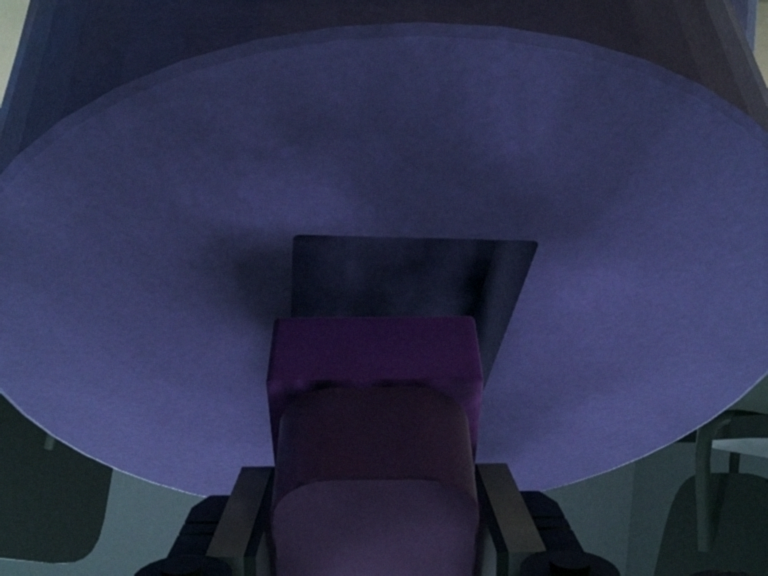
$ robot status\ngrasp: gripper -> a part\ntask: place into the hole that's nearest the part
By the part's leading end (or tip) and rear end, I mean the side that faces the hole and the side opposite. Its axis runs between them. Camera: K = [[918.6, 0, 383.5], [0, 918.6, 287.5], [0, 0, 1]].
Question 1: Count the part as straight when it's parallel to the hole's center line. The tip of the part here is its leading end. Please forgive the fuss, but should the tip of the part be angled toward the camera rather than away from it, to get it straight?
Yes
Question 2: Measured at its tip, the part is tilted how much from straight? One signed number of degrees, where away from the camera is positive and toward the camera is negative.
+17°
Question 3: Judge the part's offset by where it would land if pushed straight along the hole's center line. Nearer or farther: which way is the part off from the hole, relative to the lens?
Farther
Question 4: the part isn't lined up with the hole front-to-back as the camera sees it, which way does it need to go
forward, toward the camera
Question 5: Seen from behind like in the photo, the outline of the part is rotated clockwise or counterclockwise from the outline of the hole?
counterclockwise
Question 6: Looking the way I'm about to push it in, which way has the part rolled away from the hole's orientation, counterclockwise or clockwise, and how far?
Counterclockwise, 5°.
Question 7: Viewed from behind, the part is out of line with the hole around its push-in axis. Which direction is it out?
Counterclockwise
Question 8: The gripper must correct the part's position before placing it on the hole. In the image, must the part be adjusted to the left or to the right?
To the right
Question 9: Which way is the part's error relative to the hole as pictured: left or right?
Left
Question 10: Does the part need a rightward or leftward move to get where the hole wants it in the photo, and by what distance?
Rightward, 4.2 mm
